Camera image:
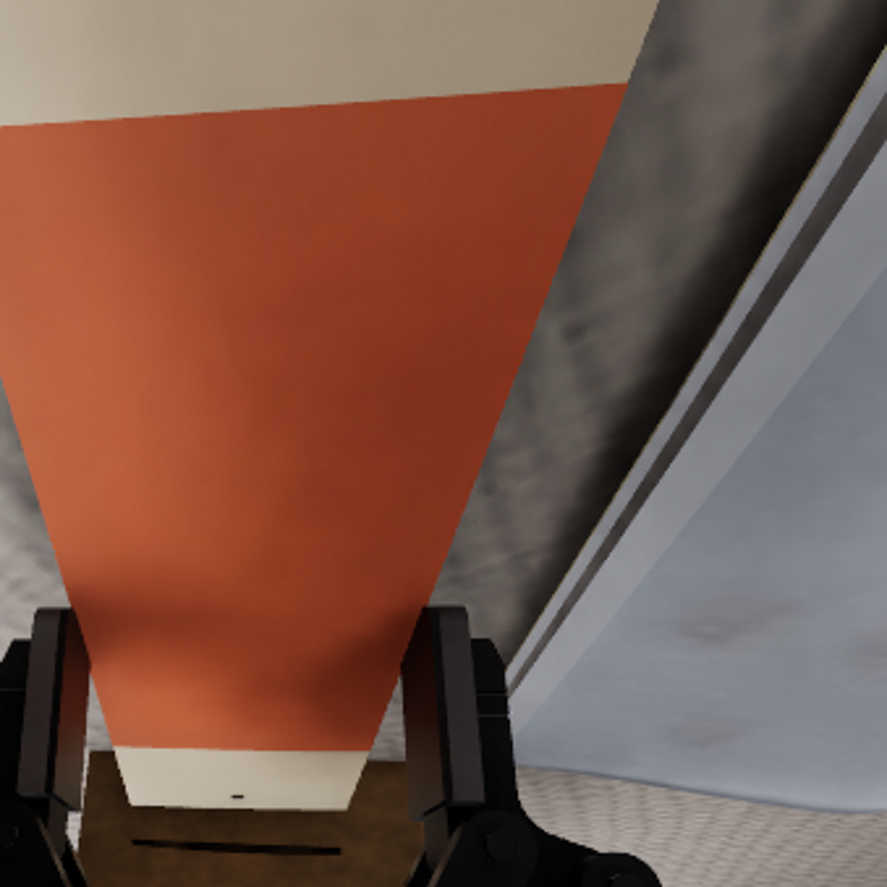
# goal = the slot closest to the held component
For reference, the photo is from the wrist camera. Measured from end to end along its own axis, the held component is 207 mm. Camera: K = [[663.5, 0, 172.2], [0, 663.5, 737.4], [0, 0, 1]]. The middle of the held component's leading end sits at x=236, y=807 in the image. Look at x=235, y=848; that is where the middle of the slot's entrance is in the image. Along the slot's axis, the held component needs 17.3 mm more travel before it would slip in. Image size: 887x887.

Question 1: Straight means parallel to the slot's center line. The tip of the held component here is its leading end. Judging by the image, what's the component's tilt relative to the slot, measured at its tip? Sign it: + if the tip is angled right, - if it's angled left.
2°

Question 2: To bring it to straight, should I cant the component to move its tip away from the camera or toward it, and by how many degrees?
Tip away from the camera, 2°

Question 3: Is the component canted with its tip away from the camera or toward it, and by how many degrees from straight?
Tip toward the camera, 2°

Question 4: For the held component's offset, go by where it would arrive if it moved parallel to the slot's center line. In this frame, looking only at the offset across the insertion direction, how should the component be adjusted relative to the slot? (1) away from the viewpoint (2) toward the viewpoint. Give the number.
2

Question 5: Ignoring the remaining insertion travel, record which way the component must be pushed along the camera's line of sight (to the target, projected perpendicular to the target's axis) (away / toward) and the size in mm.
Toward, 7.6 mm

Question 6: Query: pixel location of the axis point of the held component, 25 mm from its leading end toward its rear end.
x=238, y=771

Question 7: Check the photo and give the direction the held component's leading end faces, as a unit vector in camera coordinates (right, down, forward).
[0.07, 0.50, 0.86]

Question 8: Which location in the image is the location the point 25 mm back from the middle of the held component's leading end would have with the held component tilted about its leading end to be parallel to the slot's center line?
x=241, y=774

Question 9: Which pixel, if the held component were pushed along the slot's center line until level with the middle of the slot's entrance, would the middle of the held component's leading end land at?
x=234, y=826

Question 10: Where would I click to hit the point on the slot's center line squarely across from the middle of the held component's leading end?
x=237, y=830
